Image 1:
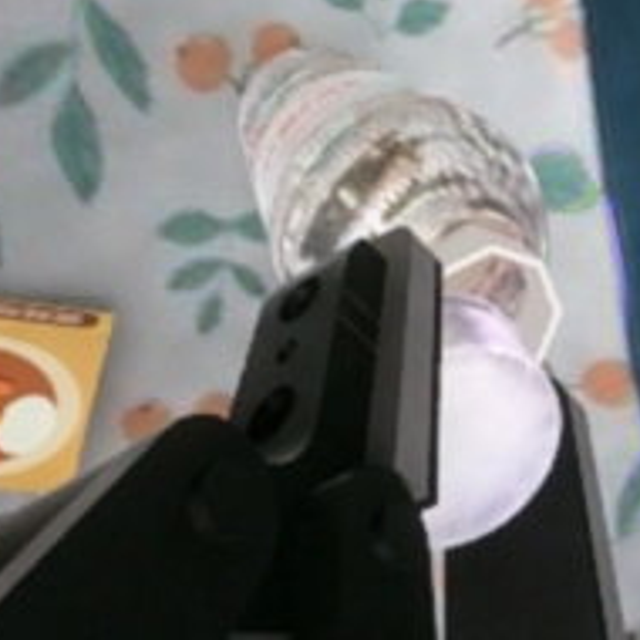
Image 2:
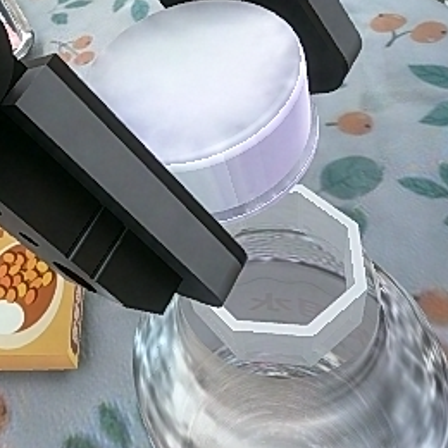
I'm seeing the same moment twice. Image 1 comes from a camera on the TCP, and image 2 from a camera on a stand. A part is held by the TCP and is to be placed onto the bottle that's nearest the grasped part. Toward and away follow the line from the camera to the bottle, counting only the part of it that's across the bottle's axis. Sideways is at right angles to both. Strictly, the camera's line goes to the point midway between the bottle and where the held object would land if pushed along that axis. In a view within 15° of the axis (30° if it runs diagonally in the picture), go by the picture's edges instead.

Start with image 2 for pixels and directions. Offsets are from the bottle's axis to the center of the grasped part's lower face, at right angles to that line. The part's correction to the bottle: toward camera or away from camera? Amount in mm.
Toward camera, 13 mm.
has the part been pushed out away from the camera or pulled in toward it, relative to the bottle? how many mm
pushed out away from the camera, 13 mm
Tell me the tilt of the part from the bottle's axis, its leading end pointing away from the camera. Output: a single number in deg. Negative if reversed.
+3
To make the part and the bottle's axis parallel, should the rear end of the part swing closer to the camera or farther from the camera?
farther
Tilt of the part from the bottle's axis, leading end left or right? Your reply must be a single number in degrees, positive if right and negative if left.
+6
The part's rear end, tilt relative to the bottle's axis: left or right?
left
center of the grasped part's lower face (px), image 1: [425, 390]
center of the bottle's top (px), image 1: [489, 321]
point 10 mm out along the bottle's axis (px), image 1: [512, 348]
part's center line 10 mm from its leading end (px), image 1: [447, 436]
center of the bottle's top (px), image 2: [269, 251]
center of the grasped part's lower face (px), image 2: [203, 135]
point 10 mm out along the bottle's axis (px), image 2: [266, 212]
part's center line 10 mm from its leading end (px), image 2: [186, 91]
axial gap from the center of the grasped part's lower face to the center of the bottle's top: 12 mm
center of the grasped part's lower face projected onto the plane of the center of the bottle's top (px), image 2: [212, 185]
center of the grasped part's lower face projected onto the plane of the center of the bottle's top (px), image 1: [404, 351]
